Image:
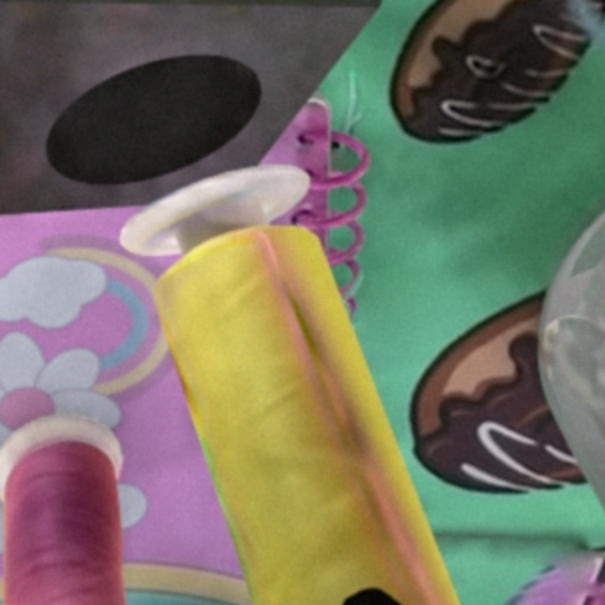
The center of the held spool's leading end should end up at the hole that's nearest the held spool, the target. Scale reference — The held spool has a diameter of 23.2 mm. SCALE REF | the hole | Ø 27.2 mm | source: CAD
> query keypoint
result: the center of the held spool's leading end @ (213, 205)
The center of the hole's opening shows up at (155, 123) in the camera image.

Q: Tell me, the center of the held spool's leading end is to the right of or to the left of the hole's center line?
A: right
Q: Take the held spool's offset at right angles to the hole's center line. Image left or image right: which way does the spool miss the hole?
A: Image right
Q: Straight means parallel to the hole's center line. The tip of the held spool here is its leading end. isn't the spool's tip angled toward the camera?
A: yes
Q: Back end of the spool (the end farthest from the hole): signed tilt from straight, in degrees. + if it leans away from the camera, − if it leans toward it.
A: 8°
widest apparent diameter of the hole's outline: 226 px
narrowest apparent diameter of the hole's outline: 112 px
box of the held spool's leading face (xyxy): [118, 159, 306, 248]
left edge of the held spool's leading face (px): (118, 240)
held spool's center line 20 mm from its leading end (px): (272, 373)
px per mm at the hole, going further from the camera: 4.1
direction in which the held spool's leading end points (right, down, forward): [-0.32, -0.84, 0.43]
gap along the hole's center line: 12.7 mm
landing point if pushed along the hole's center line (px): (180, 115)
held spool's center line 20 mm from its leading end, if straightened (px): (271, 366)
